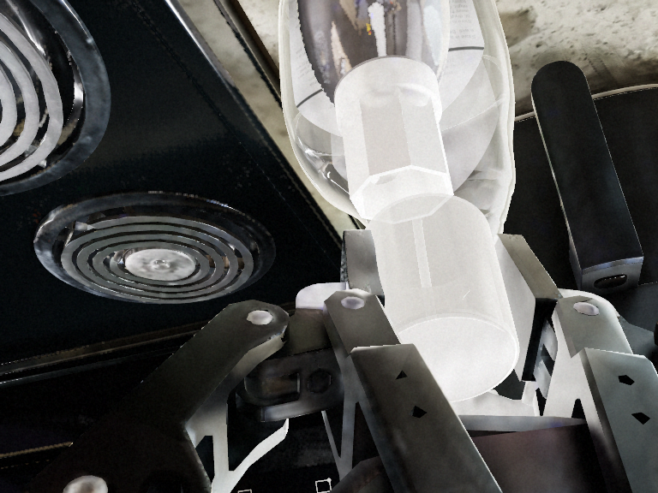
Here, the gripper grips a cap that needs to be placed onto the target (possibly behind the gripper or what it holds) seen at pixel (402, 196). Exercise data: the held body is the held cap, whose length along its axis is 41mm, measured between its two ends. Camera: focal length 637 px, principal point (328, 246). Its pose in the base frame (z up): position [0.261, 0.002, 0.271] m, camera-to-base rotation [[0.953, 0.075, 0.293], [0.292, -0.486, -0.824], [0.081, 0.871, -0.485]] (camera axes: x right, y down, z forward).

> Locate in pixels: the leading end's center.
(425, 244)
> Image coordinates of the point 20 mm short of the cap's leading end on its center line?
(434, 296)
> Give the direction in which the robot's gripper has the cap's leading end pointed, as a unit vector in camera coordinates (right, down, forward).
[-0.01, -0.66, 0.75]
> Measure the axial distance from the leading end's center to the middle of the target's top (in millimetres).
16 mm
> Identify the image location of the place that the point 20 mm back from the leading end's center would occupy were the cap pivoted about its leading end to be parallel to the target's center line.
(437, 311)
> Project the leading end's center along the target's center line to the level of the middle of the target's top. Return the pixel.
(417, 197)
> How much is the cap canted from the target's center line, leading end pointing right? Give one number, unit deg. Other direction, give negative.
0
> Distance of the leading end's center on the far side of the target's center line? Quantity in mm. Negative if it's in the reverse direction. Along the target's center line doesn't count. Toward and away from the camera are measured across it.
2
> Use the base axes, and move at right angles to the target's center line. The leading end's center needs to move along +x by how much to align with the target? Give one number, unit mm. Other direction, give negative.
-5
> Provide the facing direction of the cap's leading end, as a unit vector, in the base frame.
[0.16, -0.30, -0.94]
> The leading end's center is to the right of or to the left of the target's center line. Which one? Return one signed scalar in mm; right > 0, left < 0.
4
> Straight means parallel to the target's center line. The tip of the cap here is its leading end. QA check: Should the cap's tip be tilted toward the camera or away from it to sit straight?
The tip should be tilted 20° toward the camera.
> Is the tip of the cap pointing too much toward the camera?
No
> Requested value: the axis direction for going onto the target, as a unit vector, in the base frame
[0.00, 0.00, -1.00]
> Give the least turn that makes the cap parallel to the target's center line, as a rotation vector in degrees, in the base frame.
[17, 10, 0]
